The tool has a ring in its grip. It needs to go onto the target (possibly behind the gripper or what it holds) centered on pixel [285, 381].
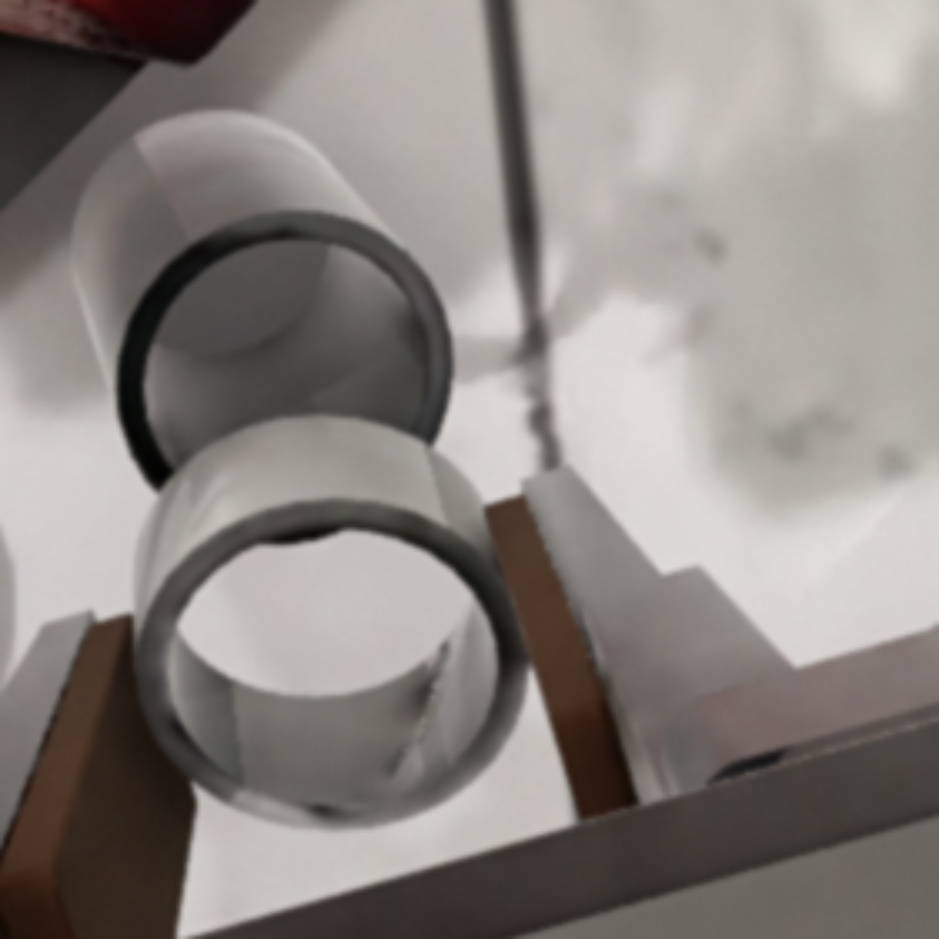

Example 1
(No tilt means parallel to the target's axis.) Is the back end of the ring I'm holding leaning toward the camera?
No.
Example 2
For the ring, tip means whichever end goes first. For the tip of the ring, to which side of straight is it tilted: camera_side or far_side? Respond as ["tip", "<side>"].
["tip", "camera_side"]
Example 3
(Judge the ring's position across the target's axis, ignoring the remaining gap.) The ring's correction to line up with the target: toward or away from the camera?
Toward
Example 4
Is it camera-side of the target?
No.
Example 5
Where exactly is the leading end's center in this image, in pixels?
(318, 569)
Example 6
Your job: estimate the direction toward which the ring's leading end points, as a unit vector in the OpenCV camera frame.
[-0.05, -0.35, 0.94]
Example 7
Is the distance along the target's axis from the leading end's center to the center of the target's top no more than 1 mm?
no
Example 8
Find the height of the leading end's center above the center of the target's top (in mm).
4.7
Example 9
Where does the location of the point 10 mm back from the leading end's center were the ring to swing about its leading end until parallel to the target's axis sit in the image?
(336, 624)
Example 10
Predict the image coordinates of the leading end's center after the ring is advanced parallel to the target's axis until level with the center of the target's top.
(310, 546)
